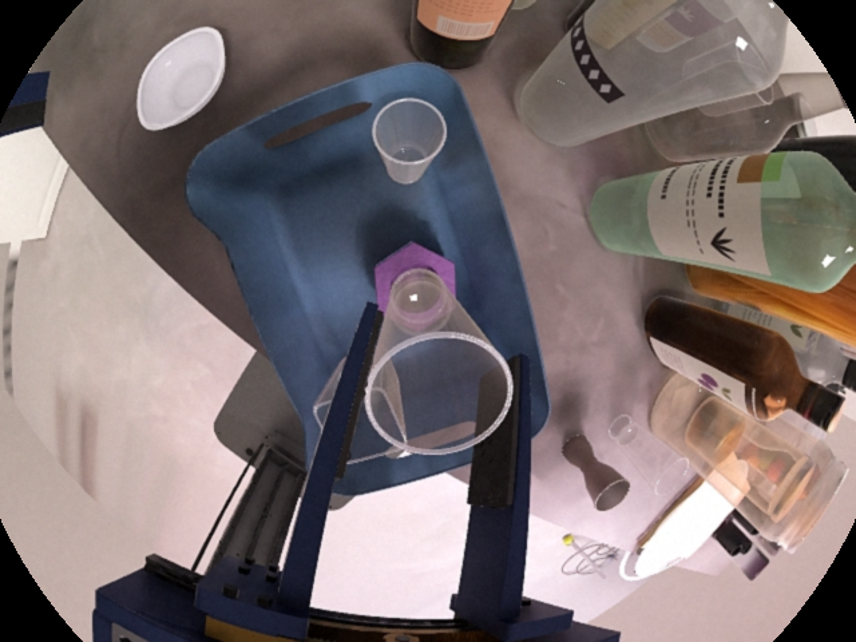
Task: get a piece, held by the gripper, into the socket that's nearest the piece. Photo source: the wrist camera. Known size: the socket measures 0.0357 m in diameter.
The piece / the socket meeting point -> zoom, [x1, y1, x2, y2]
[300, 230, 500, 430]
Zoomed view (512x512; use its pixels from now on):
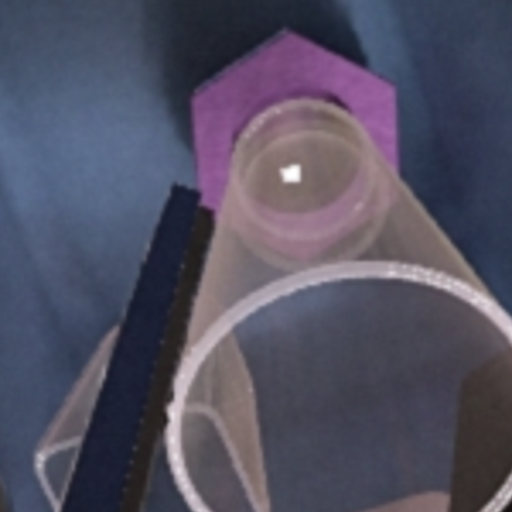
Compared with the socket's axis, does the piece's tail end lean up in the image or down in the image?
down
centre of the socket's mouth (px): [296, 149]
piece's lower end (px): [303, 169]
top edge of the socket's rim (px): [296, 83]
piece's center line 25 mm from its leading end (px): [311, 206]
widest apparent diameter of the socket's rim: 132 px
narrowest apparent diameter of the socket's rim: 130 px
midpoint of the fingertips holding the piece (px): [355, 307]
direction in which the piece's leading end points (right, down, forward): [-0.09, -0.37, 0.92]
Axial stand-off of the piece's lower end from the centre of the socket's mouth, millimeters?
Can't tell exactly from nearly end-on: roughly 22 to 46 mm. A side view would help.
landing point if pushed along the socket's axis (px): [296, 148]
